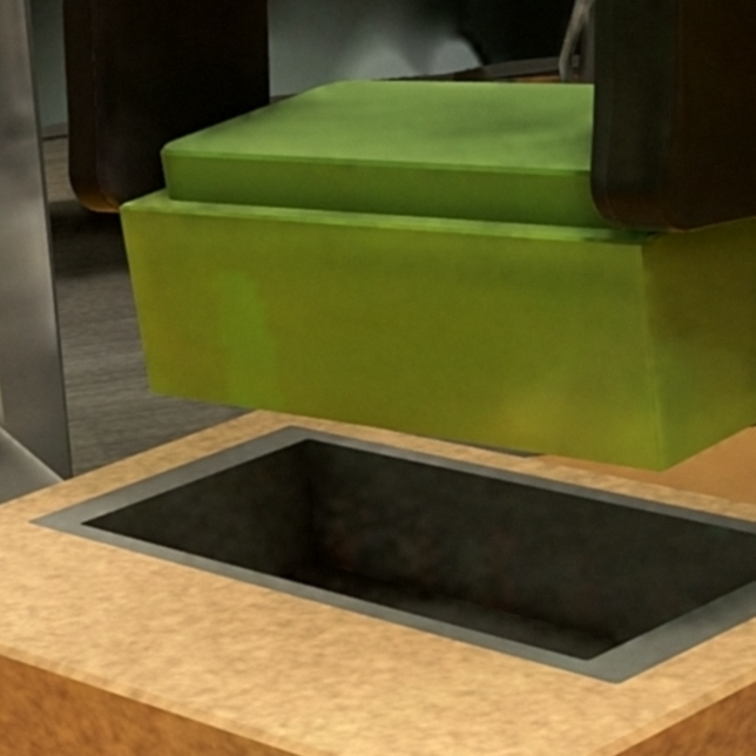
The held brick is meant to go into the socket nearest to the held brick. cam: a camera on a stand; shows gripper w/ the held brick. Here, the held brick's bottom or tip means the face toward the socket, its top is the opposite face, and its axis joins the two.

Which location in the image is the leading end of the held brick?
(496, 375)
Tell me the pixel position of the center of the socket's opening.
(429, 535)
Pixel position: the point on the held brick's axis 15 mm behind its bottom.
(477, 219)
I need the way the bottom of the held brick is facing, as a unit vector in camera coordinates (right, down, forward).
[0.19, 0.90, 0.39]
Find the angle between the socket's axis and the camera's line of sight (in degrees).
71
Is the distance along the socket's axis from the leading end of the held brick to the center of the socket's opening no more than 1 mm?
no
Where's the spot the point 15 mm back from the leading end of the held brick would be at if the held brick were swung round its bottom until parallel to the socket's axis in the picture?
(490, 217)
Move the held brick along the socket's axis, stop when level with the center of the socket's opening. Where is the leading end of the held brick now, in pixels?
(502, 536)
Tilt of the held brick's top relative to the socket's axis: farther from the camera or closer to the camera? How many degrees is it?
1 degree closer
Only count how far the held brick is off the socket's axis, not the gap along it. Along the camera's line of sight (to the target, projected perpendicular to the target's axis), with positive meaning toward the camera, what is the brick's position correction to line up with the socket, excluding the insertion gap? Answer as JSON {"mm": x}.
{"mm": -1.6}
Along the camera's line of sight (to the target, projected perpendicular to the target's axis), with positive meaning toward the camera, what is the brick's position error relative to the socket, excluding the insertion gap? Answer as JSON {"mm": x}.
{"mm": 1.6}
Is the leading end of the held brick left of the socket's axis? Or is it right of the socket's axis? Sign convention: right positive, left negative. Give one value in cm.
0.70
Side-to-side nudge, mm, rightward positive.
-7.0 mm
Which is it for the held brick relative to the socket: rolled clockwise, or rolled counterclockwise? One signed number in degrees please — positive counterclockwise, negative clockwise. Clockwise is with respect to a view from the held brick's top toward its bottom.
-1
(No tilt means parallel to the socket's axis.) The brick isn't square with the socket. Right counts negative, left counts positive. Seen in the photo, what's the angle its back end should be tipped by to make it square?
-5°
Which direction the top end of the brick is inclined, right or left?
It is inclined to the left.
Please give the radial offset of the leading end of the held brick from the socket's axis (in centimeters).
0.72
